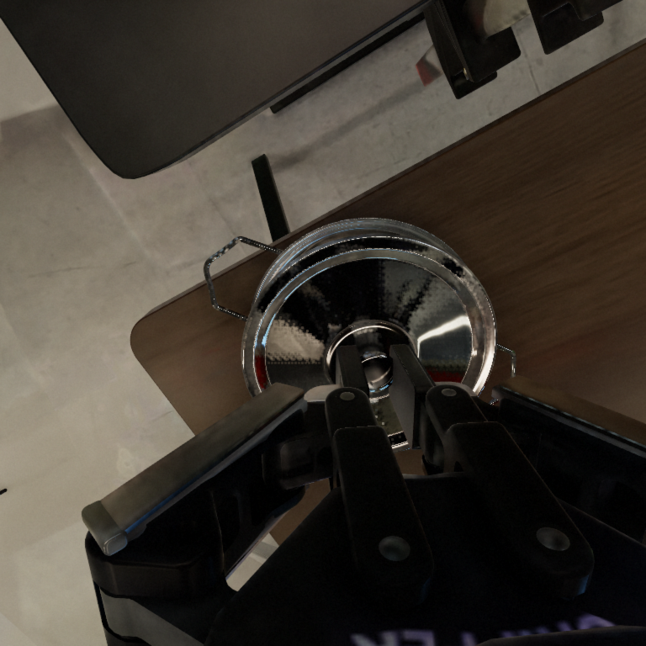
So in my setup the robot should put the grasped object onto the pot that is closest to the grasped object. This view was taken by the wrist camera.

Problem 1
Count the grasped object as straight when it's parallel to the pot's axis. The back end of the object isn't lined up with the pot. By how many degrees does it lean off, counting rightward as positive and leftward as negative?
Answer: +5°
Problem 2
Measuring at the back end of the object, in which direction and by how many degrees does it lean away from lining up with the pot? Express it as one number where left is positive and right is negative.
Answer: -5°
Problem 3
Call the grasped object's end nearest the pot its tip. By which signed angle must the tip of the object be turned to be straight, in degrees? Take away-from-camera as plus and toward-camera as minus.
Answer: +5°
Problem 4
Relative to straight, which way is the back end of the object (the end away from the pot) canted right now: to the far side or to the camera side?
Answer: Far side
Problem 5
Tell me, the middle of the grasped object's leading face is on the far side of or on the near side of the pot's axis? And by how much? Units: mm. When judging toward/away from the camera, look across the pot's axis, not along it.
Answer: 1 mm to the far side
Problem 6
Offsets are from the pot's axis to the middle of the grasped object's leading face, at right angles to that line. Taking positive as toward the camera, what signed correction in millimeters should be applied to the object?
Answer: +1 mm
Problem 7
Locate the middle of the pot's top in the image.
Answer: (365, 336)
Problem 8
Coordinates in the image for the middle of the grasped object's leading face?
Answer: (369, 356)
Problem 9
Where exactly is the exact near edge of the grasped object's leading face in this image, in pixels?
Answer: (356, 233)
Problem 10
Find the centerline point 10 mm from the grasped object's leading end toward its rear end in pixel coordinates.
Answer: (373, 370)
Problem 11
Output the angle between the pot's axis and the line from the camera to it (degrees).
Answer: 24
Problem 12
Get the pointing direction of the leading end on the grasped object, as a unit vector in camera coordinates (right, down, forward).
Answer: [-0.05, -0.45, 0.89]
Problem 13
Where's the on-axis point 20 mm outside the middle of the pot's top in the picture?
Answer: (367, 357)
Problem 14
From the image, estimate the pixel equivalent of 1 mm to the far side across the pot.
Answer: 2.2
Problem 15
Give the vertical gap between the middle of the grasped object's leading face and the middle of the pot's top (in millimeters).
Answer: 17
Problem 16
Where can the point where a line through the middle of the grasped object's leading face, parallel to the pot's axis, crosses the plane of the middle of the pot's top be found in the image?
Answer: (367, 338)
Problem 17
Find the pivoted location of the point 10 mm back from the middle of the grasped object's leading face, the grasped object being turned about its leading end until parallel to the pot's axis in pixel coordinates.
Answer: (370, 368)
